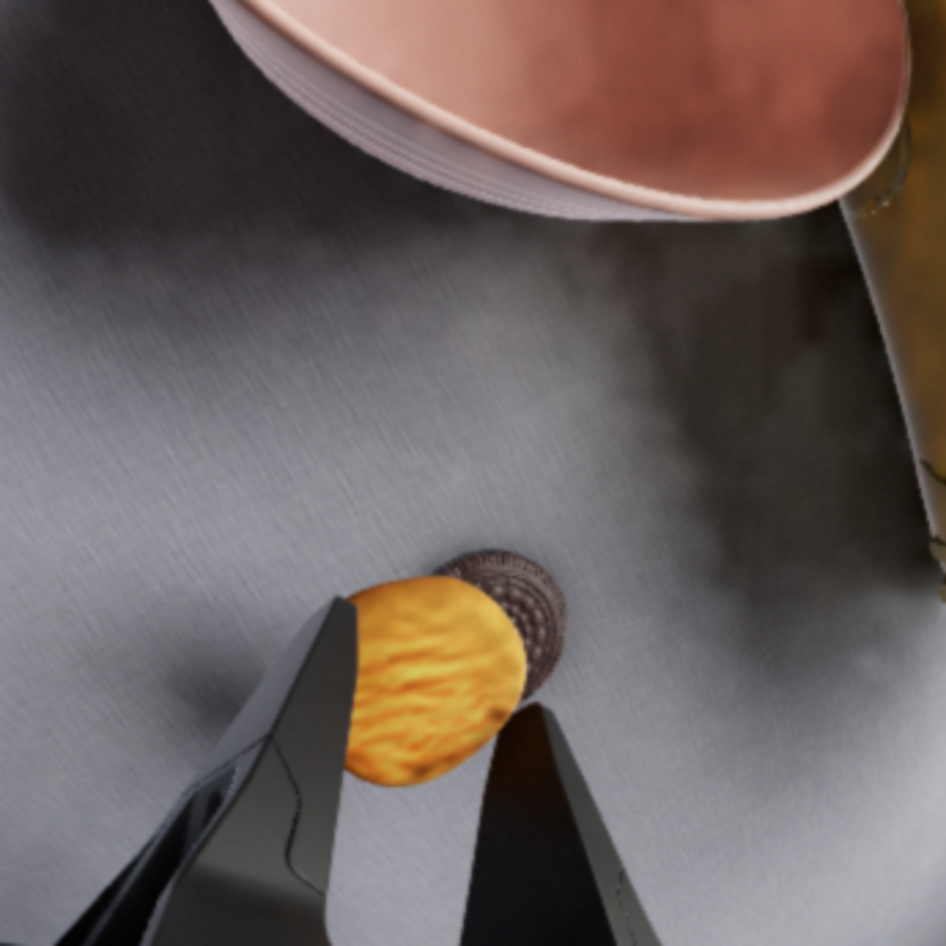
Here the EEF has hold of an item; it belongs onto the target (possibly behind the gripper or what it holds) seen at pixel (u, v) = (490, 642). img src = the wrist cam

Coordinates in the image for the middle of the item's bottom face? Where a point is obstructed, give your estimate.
[408, 679]
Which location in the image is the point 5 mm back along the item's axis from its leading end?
[415, 693]
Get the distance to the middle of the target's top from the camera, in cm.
16.2 cm
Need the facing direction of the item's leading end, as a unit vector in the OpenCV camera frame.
[-0.26, -0.36, 0.90]
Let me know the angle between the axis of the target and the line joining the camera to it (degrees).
29
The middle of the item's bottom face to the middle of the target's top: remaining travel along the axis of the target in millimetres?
31.4 mm
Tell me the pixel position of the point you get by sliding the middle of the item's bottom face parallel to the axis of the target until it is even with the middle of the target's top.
[378, 625]
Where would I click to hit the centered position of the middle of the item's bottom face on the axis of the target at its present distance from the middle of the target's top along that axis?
[541, 695]
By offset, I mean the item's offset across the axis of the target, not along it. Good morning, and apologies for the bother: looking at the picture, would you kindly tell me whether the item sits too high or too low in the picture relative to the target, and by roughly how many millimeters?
Too high, by 6.4 mm
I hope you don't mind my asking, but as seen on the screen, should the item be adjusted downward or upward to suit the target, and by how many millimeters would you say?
Downward, 6.4 mm
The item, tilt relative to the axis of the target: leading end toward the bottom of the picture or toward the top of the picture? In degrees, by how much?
7 deg up
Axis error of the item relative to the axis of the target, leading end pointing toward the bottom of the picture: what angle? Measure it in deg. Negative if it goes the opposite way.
-7
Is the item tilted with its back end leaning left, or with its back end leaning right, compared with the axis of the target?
Right
